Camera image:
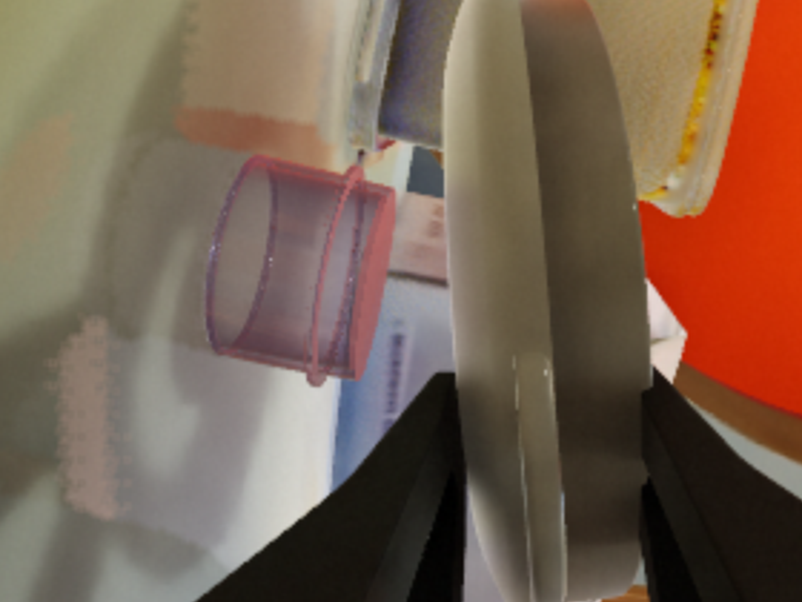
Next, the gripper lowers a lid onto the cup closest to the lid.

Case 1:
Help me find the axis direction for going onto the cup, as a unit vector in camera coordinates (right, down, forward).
[-0.98, -0.19, -0.11]
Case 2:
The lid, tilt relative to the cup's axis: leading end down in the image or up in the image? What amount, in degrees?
down, 14 deg
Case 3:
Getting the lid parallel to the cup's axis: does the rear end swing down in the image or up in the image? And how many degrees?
down, 14 deg
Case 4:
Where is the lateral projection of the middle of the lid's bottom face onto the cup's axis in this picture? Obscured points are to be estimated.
(463, 301)
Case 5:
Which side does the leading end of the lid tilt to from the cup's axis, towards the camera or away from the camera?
away
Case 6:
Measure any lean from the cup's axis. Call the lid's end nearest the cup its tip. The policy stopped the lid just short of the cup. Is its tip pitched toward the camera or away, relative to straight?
Its tip is pitched away from the camera.
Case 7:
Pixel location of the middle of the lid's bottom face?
(462, 303)
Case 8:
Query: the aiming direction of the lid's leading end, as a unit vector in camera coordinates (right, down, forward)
[-0.99, 0.06, -0.09]
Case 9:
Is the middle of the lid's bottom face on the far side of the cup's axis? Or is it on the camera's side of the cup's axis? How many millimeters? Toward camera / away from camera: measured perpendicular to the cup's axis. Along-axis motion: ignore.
Hard to tell from this view: somewhere between 3.0 mm to the camera's side and 21.0 mm to the far side. I'd look again from closer, or from another side.
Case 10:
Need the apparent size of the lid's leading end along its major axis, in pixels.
531 px
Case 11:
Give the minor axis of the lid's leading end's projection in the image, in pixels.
22 px
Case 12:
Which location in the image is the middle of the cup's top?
(376, 284)
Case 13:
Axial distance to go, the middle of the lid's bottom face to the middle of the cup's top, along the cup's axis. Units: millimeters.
18.0 mm
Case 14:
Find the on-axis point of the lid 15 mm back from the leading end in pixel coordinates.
(534, 298)
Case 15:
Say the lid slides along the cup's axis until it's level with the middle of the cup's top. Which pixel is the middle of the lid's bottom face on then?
(377, 287)
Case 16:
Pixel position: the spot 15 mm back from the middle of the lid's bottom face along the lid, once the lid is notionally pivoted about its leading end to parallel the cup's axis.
(532, 316)
